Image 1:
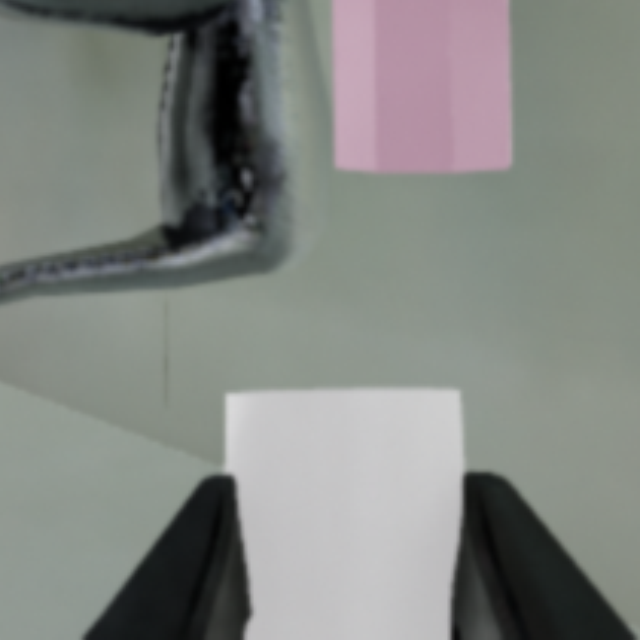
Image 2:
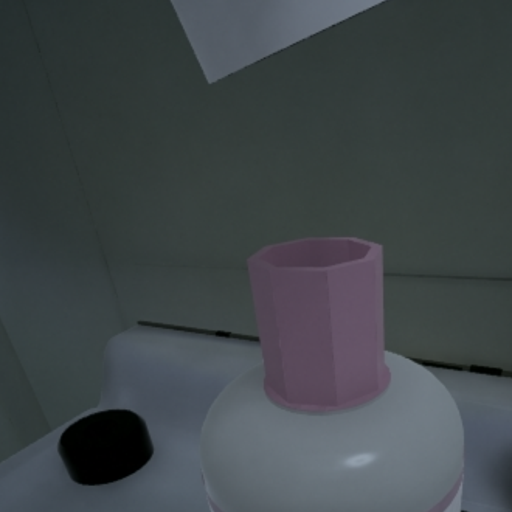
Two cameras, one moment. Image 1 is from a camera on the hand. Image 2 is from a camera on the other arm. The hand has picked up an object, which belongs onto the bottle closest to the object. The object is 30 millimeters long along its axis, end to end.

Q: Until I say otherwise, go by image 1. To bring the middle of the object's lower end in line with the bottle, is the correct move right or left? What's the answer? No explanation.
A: right

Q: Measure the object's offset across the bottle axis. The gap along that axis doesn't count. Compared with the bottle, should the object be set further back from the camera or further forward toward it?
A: Further back

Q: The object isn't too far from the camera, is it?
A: No, it isn't.

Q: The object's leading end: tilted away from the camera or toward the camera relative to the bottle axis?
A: away

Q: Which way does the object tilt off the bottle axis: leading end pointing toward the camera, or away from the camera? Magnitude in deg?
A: away, 18°
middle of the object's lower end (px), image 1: (343, 393)
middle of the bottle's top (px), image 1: (425, 166)
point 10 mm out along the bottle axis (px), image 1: (426, 264)
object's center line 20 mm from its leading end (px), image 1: (347, 613)
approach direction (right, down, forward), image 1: [-0.02, -1.00, 0.01]
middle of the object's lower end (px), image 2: (318, 32)
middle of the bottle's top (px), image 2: (314, 251)
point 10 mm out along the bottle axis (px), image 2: (307, 171)
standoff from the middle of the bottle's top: 22.9 mm
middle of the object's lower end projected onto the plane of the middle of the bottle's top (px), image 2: (336, 267)
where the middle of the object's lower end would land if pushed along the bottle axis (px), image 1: (339, 167)
